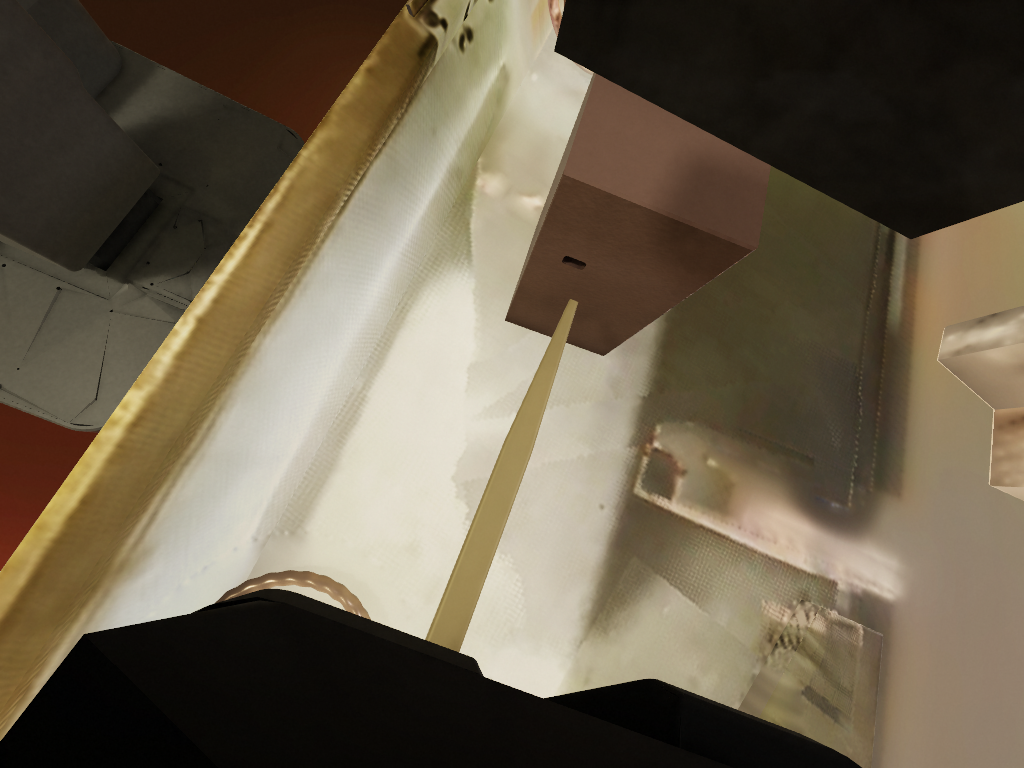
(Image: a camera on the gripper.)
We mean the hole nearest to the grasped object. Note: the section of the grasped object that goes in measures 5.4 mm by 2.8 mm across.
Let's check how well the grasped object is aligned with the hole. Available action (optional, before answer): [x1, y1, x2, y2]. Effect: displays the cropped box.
[460, 220, 660, 420]
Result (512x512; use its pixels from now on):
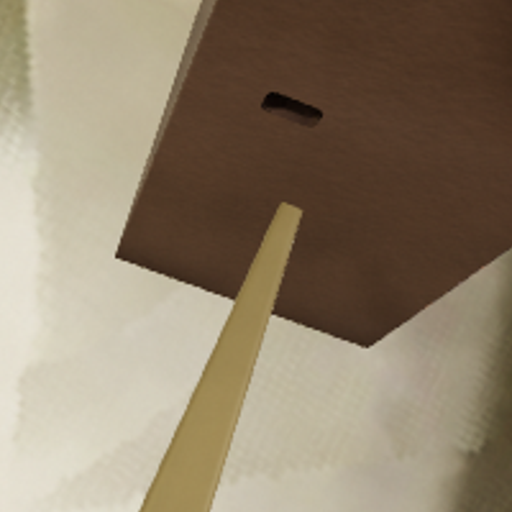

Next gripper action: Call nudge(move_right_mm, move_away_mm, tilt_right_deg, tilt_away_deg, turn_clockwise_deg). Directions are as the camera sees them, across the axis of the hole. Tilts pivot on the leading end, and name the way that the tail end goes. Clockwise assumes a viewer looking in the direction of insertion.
nudge(-2.8, -3.6, 4, 1, 1)

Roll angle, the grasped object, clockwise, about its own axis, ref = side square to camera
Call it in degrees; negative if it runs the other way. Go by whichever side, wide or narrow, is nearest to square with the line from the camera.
8

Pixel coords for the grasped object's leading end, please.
(290, 209)

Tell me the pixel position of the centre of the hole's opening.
(292, 110)

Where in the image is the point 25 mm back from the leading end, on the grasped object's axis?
(209, 421)

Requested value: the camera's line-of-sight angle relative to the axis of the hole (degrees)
56 deg

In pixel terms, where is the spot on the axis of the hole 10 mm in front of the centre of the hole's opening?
(267, 192)

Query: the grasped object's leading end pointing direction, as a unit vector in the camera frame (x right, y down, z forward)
[0.36, -0.90, 0.26]

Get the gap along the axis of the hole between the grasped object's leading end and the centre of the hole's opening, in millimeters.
9.1 mm

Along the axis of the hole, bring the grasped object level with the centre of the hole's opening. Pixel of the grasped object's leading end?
(311, 135)
